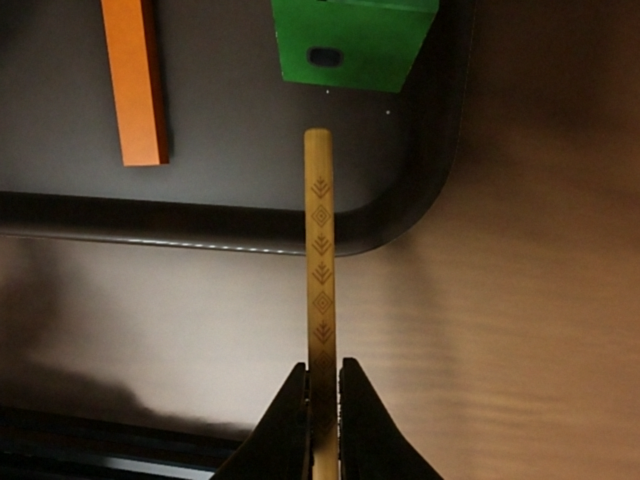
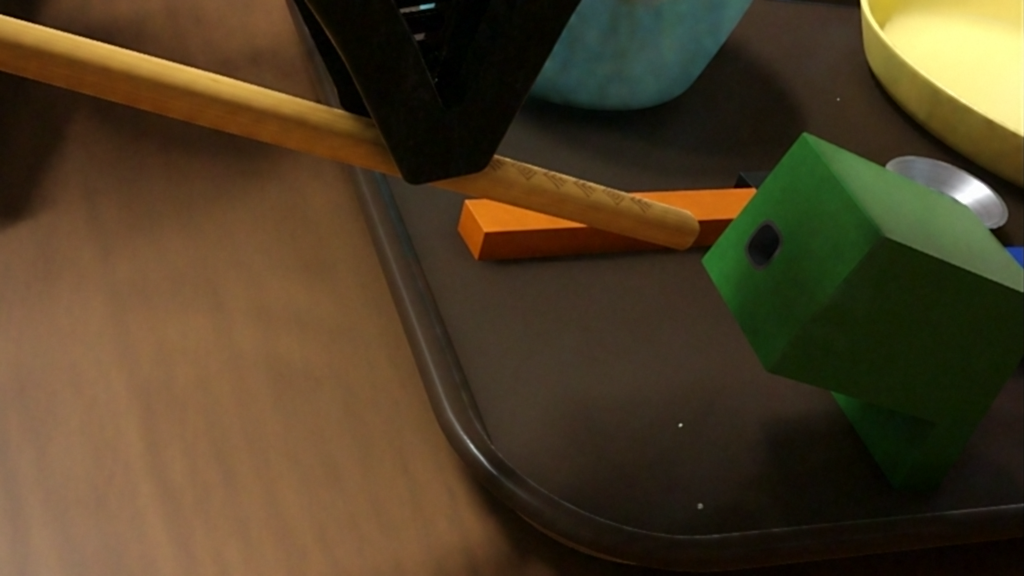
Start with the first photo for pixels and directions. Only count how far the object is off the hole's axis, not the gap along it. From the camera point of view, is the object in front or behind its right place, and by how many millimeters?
Behind, 2.9 mm

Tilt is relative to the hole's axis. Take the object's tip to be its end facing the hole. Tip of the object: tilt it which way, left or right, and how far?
7° to the right
